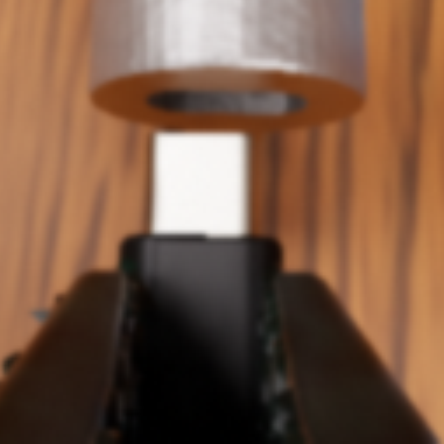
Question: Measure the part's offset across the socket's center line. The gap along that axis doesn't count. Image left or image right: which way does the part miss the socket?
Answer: Image left
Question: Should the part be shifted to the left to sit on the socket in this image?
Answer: No
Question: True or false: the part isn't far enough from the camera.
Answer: True
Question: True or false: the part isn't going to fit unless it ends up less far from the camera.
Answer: False
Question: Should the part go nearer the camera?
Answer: No
